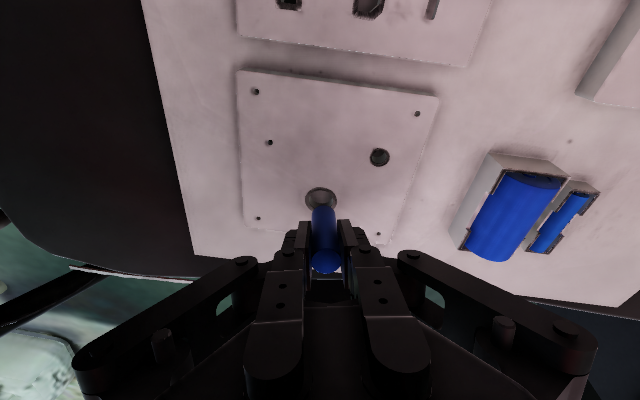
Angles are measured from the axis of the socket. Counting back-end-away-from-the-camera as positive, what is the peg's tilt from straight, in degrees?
-10 degrees

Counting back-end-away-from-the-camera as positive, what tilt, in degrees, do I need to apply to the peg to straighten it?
10 degrees

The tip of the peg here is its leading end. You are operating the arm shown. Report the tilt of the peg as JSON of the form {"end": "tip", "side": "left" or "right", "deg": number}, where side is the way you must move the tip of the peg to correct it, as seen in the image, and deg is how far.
{"end": "tip", "side": "right", "deg": 4}

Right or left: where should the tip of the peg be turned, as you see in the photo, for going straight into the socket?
right

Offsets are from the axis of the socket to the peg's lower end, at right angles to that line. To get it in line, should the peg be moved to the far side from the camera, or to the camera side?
To the camera side, 4.4 mm.

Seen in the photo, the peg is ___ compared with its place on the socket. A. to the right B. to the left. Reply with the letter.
A

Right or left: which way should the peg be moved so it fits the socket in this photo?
left
